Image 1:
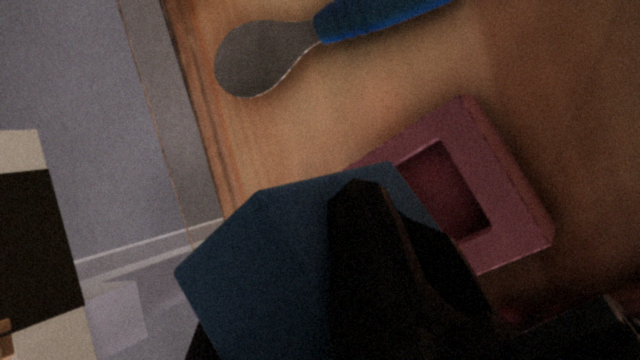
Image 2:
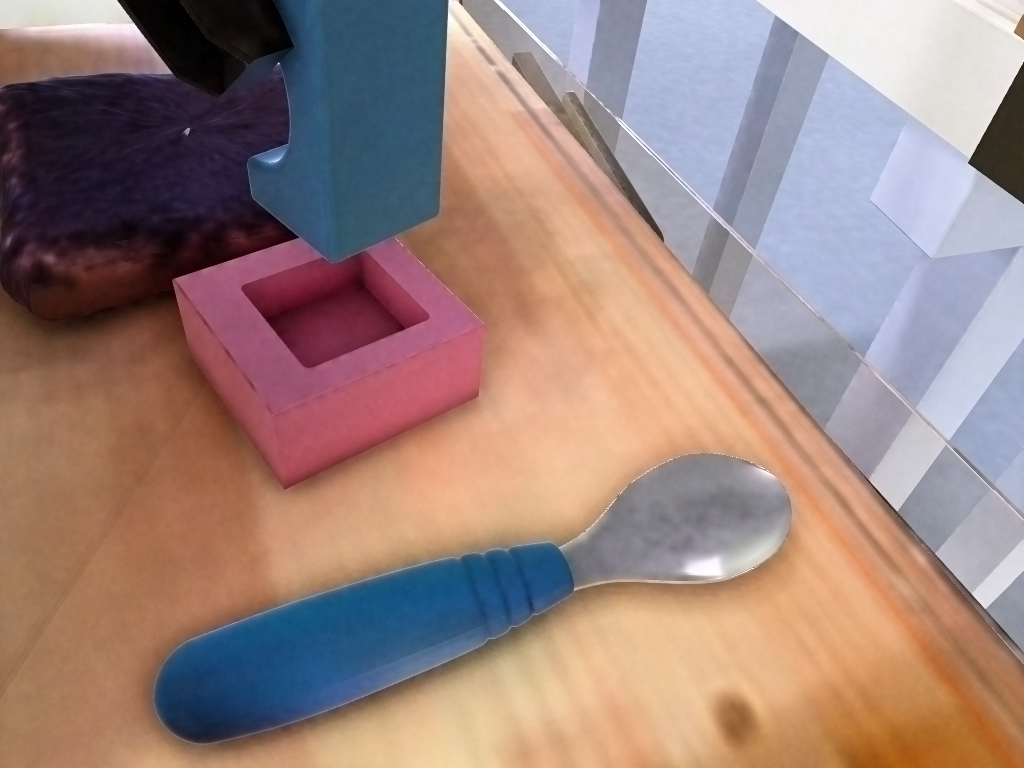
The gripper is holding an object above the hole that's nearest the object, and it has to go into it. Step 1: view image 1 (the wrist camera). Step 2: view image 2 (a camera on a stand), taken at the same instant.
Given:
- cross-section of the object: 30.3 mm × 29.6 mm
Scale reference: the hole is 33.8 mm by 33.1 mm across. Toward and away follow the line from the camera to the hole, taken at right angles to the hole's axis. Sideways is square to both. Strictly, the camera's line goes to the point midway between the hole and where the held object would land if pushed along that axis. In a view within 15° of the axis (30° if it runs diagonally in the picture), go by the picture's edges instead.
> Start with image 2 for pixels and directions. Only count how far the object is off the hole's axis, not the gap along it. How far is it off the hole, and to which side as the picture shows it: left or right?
4 mm to the right

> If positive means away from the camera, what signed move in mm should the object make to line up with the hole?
-3 mm

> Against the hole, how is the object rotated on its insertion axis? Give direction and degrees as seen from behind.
Anticlockwise 7°
